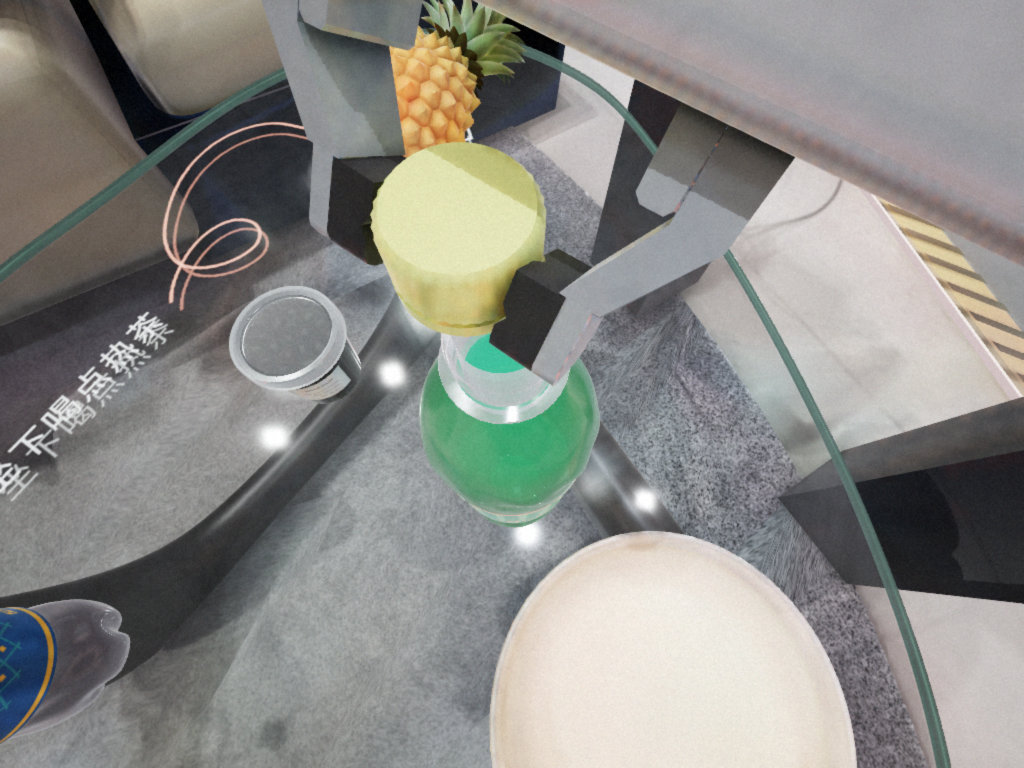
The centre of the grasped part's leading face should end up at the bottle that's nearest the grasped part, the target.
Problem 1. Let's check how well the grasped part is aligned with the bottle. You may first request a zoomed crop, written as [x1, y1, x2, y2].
[300, 130, 590, 420]
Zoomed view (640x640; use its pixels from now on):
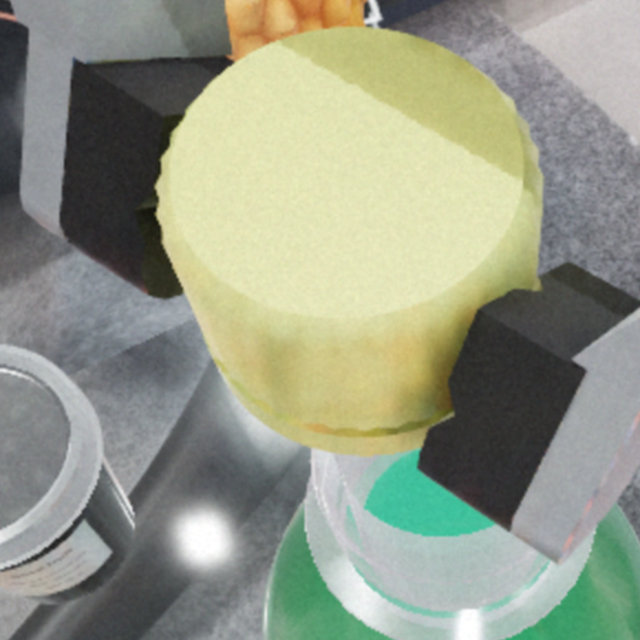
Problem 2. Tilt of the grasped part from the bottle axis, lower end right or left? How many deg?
left, 1 degree
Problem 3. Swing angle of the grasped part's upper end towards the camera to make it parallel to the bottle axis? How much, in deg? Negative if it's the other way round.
-2
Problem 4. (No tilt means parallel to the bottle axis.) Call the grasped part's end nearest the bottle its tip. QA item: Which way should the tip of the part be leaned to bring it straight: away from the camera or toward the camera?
The tip should be leaned 2° toward the camera.
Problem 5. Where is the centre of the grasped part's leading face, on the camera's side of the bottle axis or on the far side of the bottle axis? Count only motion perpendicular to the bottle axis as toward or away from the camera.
far side
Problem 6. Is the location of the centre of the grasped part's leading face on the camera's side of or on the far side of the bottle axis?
far side
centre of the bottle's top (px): (444, 432)
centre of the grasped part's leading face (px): (371, 307)
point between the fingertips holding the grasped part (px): (320, 379)
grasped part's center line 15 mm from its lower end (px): (353, 201)
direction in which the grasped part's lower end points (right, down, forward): [0.00, 0.31, 0.95]
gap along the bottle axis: 4.9 mm
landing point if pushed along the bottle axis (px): (376, 336)
